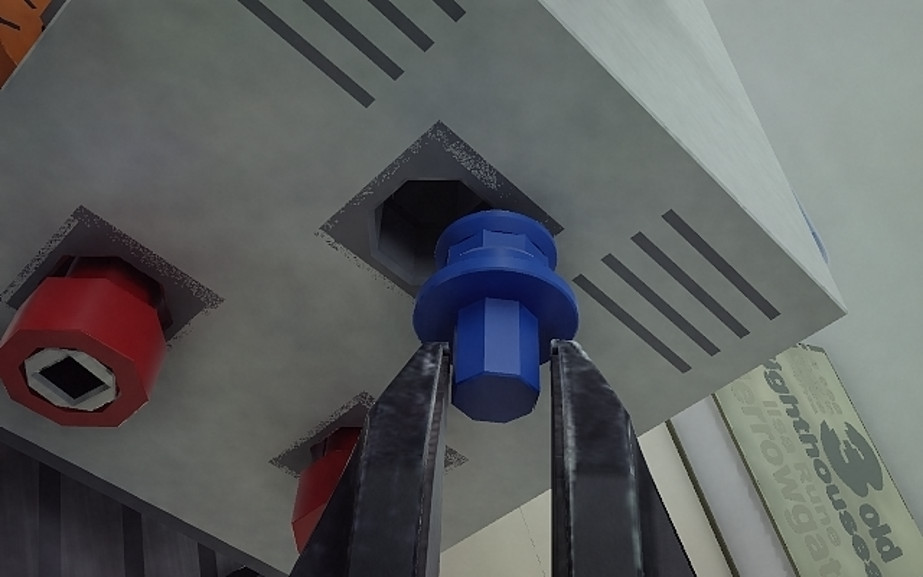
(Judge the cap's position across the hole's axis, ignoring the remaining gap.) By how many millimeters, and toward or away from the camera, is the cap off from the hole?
2.3 mm toward the camera.
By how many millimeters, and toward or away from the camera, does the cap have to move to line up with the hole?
2.3 mm away from the camera.
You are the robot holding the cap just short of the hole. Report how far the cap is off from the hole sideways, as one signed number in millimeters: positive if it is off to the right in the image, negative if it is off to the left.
+9.4 mm
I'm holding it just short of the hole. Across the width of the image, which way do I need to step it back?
To the left.
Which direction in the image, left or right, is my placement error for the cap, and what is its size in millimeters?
Right, 9.4 mm
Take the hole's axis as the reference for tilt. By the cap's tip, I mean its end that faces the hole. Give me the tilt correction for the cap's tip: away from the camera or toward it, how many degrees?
Away from the camera, 8°
